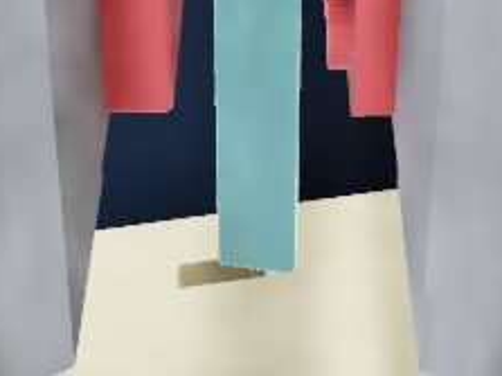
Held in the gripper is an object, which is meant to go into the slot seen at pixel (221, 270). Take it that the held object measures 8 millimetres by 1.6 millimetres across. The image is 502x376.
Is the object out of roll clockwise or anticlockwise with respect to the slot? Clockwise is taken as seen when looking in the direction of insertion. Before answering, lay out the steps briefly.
Across its leading end, its midline runs from (219, 258) to (295, 268)
Matched to the slot, that would run from (218, 264) to (296, 262)
So it's rolled about 12° clockwise
So: Clockwise

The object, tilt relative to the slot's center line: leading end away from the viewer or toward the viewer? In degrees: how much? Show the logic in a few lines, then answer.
If it were straight, the object would be seen about 50° from end-on
It's seen about 43° from end-on
Its back end leans 50 - 43 = 7° toward the viewer, so its leading end points away from the viewer
So: Away, 7°

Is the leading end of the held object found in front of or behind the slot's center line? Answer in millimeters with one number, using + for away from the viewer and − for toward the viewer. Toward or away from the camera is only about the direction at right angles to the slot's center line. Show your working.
Leading end at (257, 263), slot at (221, 270)
Gap along the axis ≈ 12.7 mm
Pushed straight in, it lands at (274, 359)
Its miss has a component of 98.1 px toward the viewer
Scale that way ≈ 6.4 px/mm
Offset = 98.1 / 6.4 = 15.3 mm
So: -15.3

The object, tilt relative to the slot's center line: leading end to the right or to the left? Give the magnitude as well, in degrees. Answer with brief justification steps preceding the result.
Leading end at (257, 263)
30 mm back along its center line: (257, 32)
If it were straight, that would be at (213, 13)
The difference has a component of 38.7 px to the right
At about 10.51 px/mm, that's 38.7 / 10.51 = 3.7 mm
Its back end leans asin(3.7 / 30) = 7° that way, so its leading end points to the left
So: Left, 7°
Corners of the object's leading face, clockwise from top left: (221, 252), (296, 262), (294, 274), (218, 264)
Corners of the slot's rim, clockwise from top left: (178, 264), (265, 252), (265, 276), (176, 288)
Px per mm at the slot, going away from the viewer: 5.9
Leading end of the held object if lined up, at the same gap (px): (204, 181)
